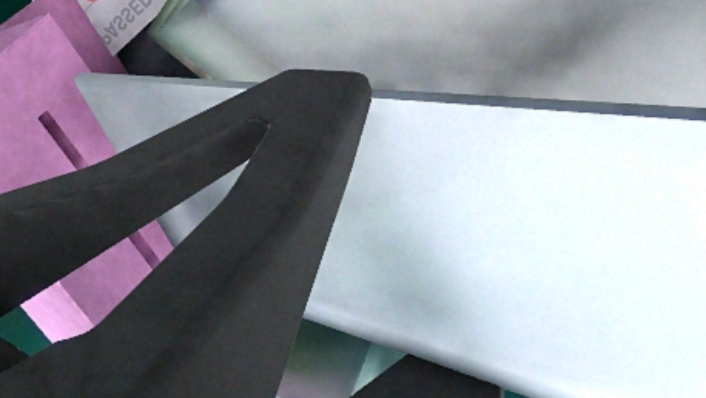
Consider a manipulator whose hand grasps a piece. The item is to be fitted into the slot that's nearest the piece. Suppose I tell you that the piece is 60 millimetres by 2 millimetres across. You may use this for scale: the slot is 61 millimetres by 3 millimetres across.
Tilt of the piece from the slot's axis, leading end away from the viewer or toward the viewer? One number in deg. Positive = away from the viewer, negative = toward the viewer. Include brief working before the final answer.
If it were straight, the piece would be seen about 33° from end-on
It's seen about 40° from end-on
Its back end leans 40 - 33 = 7° away from the viewer, so its leading end points toward the viewer
=> -7

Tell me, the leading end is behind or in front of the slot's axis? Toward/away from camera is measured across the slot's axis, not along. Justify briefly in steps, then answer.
Leading end at x=138, y=182, slot at x=120, y=217
Gap along the axis ≈ 6.0 mm
Pushed straight in, it lands at x=124, y=182
Its miss has a component of 2.8 px away from the viewer
Scale that way ≈ 3.69 px/mm
Offset = 2.8 / 3.69 = 0.8 mm
=> Behind

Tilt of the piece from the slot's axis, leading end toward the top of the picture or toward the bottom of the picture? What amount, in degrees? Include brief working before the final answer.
Leading end at x=138, y=182
50 mm back along its center line: x=316, y=223
If it were straight, that would be at x=298, y=183
The difference has a component of 39.2 px toward the bottom of the picture
At about 5.81 px/mm, that's 39.2 / 5.81 = 6.7 mm
Its back end leans asin(6.7 / 50) = 8° that way, so its leading end points toward the top of the picture
=> 8° up

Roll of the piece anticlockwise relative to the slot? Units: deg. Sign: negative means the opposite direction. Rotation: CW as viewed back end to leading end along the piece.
-1
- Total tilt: 10°
